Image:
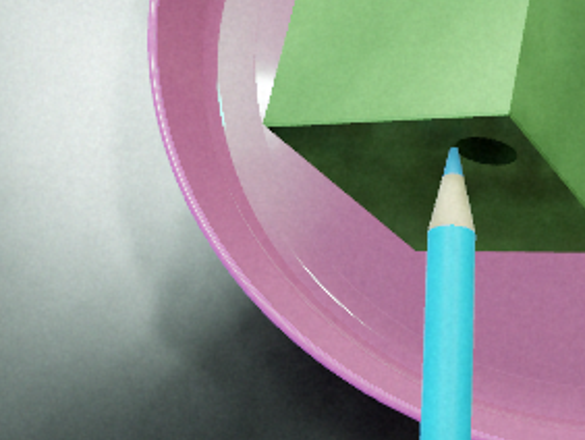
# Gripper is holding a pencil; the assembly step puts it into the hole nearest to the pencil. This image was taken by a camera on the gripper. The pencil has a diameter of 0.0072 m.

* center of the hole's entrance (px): [486, 151]
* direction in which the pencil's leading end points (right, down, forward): [0.03, -0.92, 0.40]
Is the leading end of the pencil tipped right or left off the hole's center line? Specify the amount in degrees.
left, 8.6 deg
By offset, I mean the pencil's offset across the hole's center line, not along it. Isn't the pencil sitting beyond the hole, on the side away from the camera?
No
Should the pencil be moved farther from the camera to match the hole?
Yes
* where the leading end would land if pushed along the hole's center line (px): [456, 134]
